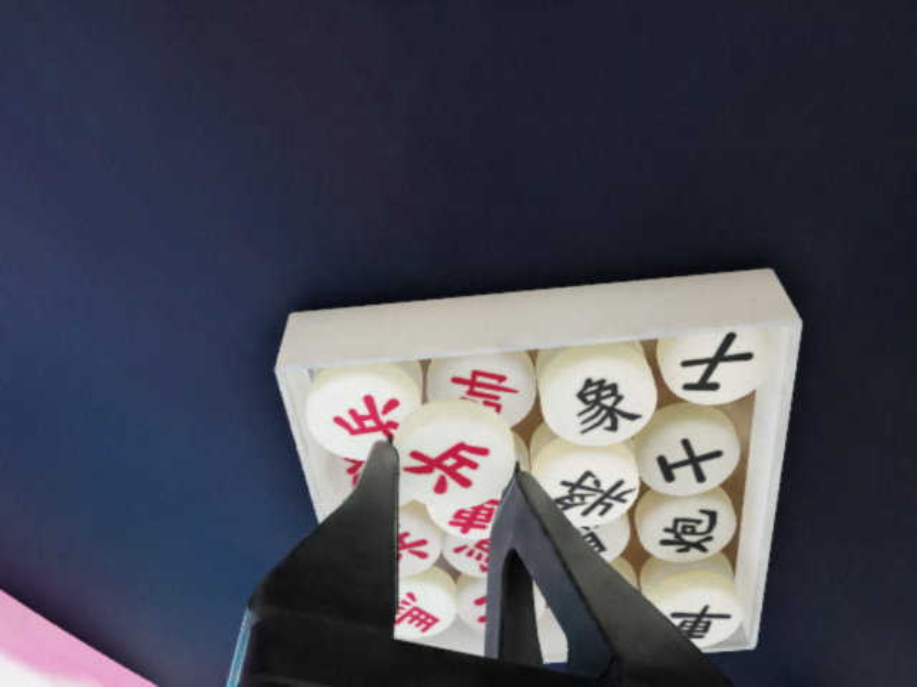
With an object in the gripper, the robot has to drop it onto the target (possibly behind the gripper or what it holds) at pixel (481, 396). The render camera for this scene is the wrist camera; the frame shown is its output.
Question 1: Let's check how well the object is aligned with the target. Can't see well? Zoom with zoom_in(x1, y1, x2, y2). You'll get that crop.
zoom_in(310, 290, 580, 560)
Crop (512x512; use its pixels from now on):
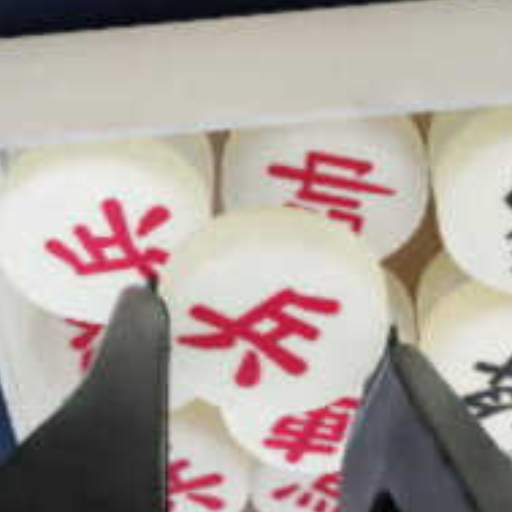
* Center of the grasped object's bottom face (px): [271, 286]
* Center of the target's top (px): [325, 202]
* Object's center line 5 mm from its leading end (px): [272, 315]
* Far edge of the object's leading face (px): [274, 367]
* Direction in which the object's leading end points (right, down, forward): [-0.01, -0.58, 0.81]
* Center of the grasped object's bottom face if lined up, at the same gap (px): [329, 301]
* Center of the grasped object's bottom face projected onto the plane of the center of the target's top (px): [272, 187]
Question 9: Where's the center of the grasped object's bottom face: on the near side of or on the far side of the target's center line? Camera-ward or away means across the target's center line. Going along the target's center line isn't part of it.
Near side
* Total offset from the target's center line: 7 mm
